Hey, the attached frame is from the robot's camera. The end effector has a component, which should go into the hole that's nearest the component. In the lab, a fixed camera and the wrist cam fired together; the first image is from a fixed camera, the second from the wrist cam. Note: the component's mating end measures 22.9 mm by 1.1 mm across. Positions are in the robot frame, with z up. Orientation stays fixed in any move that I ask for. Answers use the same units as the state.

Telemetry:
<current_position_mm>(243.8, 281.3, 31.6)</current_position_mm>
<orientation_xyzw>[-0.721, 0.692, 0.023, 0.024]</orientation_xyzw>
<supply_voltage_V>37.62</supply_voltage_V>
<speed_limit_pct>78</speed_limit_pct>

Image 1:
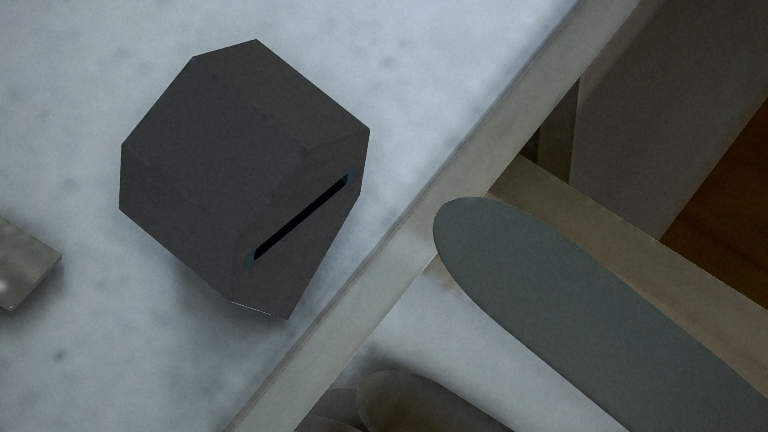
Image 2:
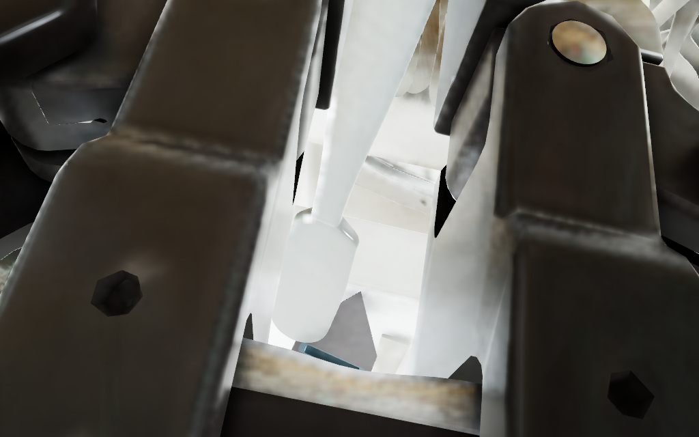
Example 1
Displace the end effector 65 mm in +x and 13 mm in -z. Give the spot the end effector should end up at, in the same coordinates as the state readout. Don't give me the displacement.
(308.8, 281.3, 18.6)
